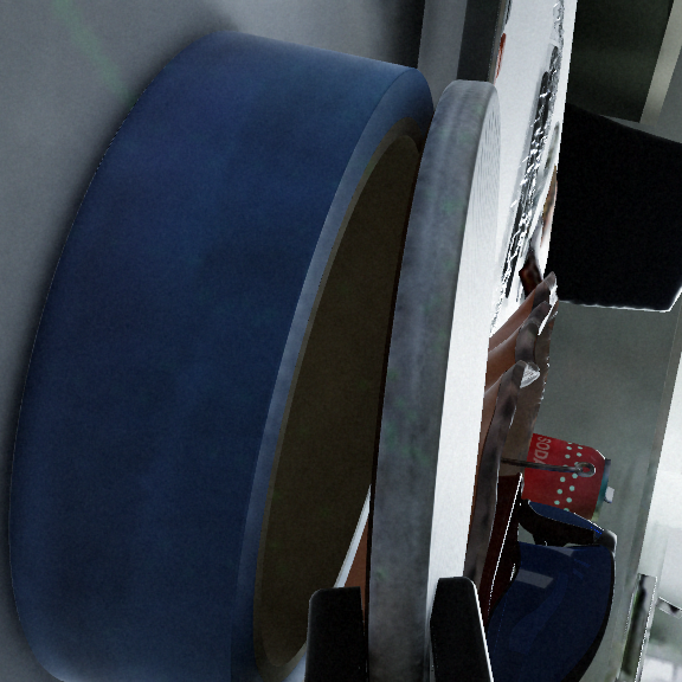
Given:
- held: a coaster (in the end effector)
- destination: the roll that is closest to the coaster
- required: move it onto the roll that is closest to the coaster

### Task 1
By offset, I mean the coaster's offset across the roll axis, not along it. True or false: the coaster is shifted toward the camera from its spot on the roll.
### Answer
False

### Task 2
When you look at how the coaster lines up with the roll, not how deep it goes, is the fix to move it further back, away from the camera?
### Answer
No

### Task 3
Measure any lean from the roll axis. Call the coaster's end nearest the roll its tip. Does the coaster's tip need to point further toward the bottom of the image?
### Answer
No

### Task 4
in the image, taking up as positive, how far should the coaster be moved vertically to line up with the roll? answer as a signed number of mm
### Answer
-1.7 mm

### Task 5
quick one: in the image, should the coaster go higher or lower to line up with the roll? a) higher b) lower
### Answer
b
